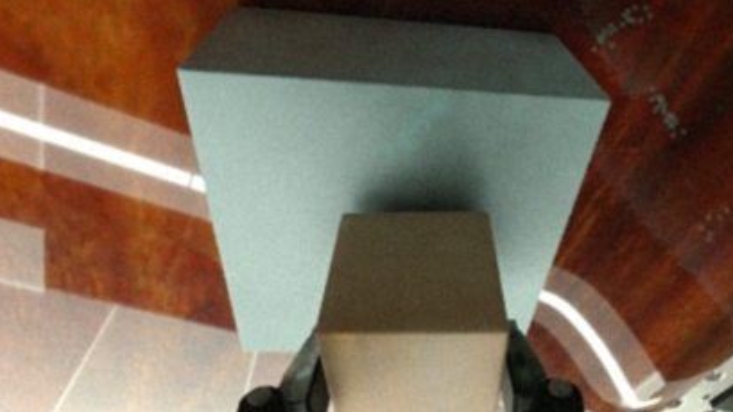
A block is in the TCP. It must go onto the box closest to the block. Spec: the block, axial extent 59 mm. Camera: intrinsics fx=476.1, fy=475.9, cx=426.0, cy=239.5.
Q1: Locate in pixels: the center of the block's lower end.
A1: (416, 265)

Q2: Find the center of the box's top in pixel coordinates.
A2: (393, 249)

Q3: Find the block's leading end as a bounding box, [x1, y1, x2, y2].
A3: [341, 209, 489, 311]

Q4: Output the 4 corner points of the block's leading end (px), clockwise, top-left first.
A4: (341, 211), (489, 209), (480, 310), (356, 311)

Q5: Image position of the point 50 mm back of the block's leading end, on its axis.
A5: (414, 365)

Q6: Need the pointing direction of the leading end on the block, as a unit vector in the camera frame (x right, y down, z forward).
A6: [0.00, -0.63, 0.78]

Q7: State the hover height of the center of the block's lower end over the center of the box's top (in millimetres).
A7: 8.2 mm

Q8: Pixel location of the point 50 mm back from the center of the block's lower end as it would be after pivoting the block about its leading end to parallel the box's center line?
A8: (424, 366)

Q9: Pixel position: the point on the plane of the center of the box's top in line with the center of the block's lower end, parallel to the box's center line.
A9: (415, 252)

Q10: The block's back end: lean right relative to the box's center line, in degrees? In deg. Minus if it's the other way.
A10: -4

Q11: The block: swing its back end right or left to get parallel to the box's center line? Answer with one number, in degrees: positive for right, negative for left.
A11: 4

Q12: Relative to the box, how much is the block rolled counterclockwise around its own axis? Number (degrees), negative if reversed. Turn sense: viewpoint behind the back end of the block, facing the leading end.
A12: 6

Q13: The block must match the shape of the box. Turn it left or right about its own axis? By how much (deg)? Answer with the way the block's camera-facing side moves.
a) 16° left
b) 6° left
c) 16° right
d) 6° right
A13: d

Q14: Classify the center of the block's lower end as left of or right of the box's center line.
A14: Right

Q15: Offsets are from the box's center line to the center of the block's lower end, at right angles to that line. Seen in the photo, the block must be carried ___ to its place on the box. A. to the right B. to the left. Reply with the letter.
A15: B

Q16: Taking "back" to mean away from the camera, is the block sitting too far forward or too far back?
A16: too far back

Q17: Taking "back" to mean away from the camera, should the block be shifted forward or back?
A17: forward

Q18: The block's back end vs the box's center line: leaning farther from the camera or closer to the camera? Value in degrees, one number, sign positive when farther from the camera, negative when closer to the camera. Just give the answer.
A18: -1
